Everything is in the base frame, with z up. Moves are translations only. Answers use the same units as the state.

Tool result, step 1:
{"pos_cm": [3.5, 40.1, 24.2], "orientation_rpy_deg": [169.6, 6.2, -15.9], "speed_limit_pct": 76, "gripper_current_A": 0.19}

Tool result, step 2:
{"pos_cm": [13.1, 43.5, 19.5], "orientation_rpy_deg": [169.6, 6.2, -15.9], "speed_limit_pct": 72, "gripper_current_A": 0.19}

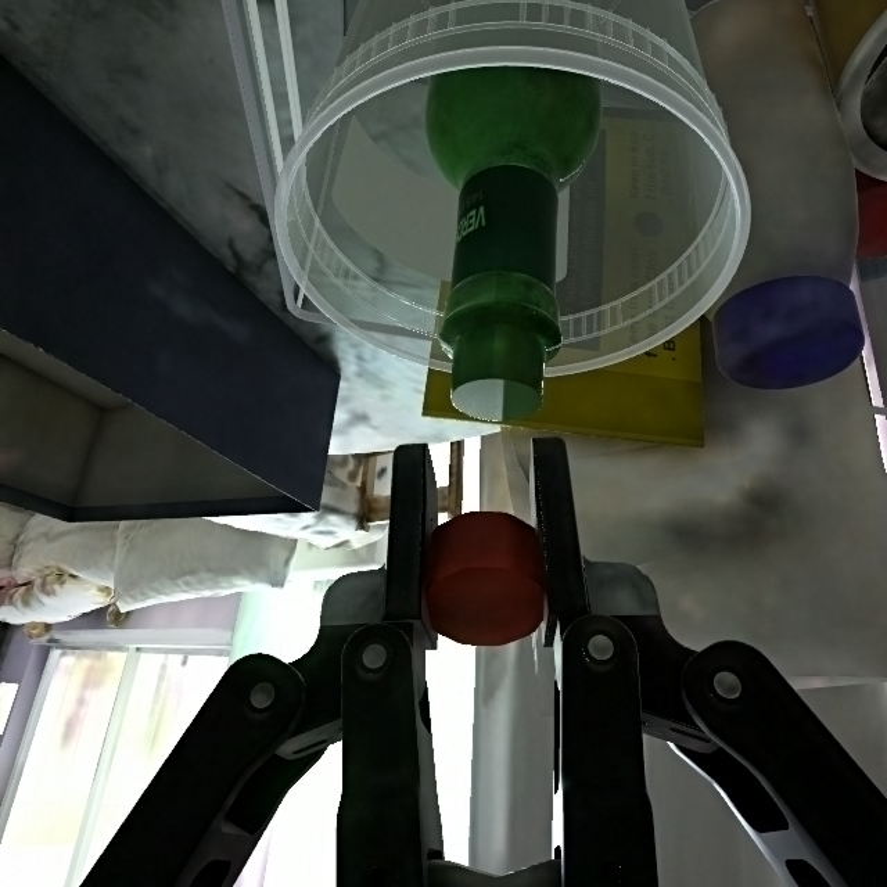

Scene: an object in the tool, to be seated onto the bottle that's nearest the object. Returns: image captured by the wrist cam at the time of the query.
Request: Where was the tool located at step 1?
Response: [3.5, 40.1, 24.2]
